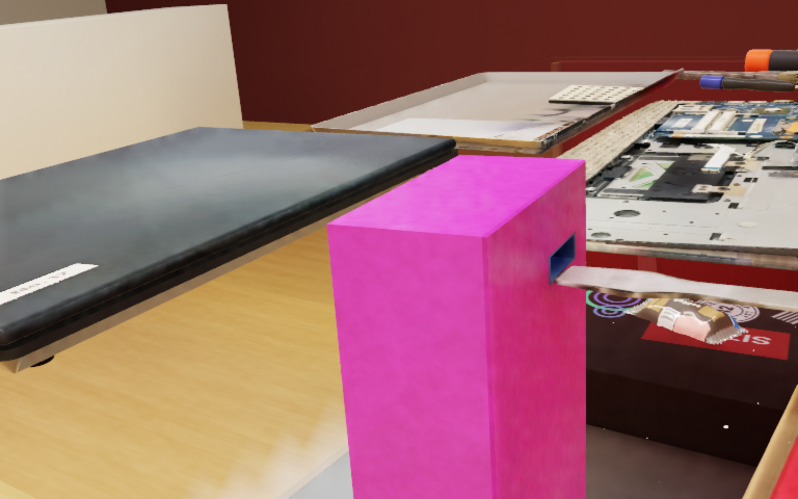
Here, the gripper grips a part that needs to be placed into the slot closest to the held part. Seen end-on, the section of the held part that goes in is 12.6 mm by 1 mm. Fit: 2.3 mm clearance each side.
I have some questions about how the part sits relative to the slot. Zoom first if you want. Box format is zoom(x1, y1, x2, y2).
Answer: zoom(388, 40, 798, 450)
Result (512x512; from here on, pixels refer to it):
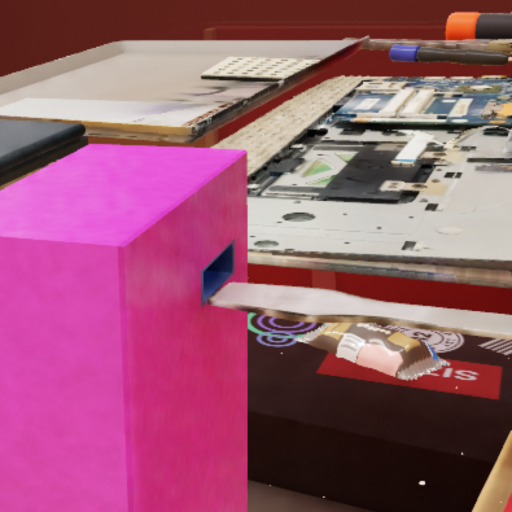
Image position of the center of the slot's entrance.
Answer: (218, 271)
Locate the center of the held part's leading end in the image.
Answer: (214, 292)
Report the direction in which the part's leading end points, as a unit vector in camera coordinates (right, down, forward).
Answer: [-0.89, -0.10, 0.45]
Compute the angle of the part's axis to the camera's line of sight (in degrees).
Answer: 74°
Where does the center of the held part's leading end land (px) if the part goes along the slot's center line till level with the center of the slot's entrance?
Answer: (199, 291)
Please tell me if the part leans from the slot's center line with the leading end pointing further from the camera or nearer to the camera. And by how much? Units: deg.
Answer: 0°
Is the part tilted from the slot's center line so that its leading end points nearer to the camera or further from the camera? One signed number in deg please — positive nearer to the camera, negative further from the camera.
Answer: 0
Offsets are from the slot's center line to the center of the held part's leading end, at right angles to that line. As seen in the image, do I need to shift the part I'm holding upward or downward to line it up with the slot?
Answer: upward
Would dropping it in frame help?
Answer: No
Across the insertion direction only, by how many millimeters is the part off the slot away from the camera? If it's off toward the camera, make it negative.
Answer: -10 mm
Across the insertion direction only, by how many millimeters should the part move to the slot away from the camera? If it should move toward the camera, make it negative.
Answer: +10 mm
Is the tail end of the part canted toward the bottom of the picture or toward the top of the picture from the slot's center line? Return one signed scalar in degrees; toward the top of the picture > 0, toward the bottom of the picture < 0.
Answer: -1
